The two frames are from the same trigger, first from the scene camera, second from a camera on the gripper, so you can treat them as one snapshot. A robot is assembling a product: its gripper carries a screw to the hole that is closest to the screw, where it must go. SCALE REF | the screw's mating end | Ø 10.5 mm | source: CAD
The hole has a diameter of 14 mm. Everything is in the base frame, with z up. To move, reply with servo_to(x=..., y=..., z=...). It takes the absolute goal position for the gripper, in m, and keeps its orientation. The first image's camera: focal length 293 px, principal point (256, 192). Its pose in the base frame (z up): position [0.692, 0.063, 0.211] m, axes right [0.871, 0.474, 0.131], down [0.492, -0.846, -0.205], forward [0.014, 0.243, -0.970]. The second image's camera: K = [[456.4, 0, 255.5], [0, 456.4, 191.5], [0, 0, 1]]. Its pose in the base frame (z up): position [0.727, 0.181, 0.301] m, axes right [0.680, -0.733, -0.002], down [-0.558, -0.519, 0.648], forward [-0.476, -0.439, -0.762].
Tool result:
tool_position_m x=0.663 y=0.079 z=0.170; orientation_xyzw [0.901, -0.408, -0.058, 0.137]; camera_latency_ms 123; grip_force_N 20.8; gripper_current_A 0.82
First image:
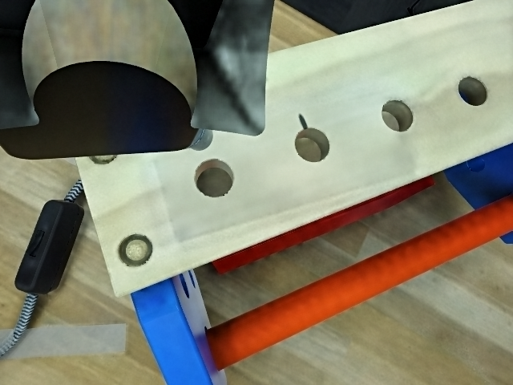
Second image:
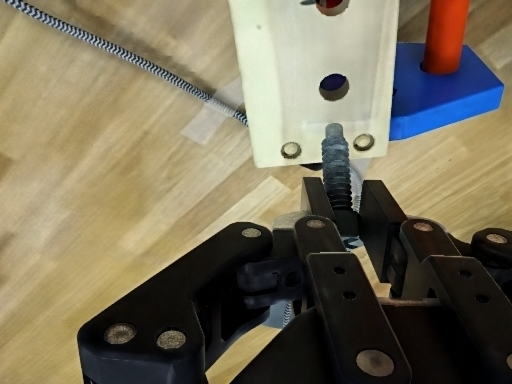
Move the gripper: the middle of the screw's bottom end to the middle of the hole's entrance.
servo_to(x=0.667, y=0.078, z=0.140)

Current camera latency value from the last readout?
123 ms
